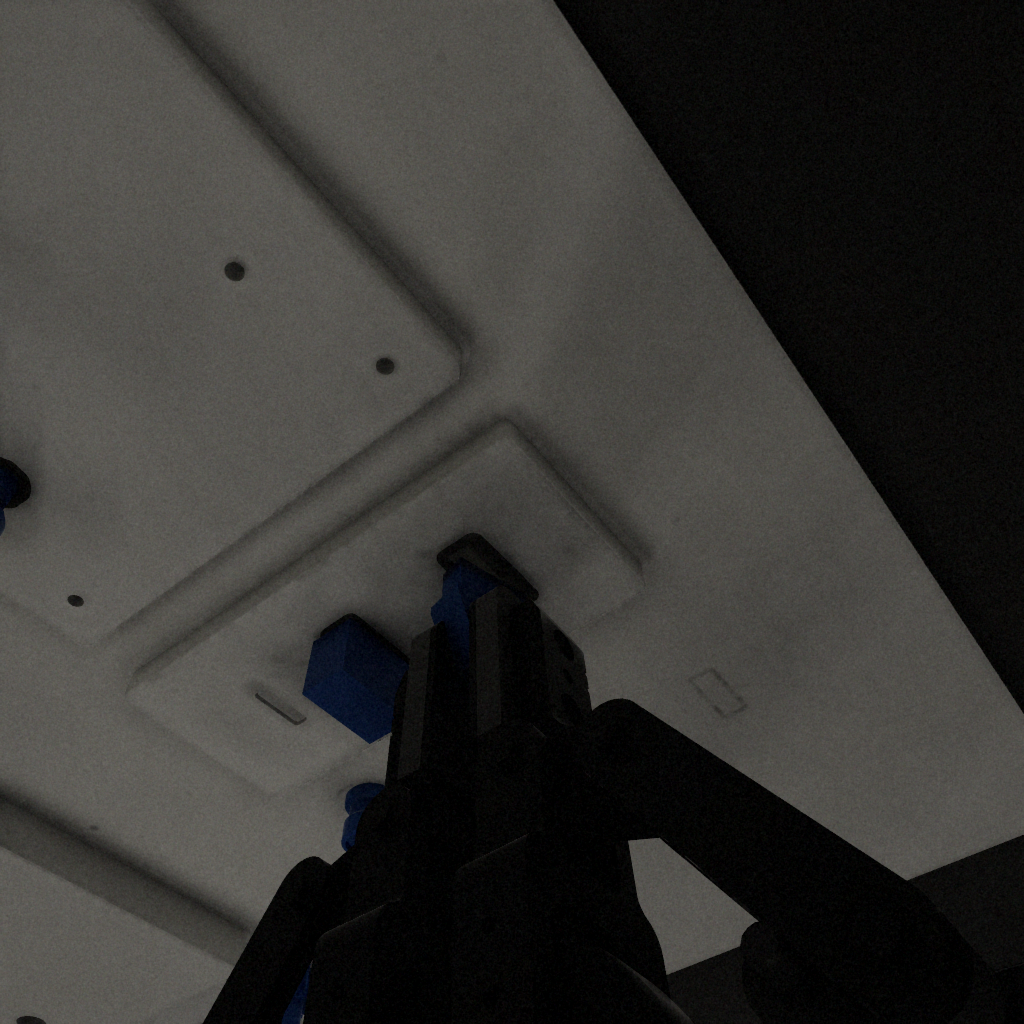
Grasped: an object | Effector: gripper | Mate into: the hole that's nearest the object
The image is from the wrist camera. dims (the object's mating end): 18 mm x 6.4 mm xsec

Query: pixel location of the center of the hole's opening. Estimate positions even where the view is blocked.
(488, 577)
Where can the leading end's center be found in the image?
(485, 585)
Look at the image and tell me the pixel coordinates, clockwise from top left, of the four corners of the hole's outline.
(446, 558), (473, 540), (529, 595), (502, 611)
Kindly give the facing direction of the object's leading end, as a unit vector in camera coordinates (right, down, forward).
[-0.03, -0.59, 0.80]
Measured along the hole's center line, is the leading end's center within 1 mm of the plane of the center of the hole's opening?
Yes
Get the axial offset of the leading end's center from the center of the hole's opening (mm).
0.4
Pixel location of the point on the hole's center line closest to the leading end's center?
(488, 578)
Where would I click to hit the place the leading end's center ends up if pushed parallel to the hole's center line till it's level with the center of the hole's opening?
(485, 584)
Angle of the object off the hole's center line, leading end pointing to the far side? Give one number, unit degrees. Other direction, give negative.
0
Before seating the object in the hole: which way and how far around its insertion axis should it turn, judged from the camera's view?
clockwise 14°
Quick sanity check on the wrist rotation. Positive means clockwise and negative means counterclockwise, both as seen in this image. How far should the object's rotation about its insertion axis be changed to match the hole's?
14°
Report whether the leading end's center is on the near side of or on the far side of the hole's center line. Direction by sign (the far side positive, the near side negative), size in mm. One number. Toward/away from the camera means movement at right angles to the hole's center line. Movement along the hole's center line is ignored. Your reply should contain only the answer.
2.0
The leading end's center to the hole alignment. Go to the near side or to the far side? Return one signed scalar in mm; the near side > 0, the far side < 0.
2.0
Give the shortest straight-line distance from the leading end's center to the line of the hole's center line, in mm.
2.1
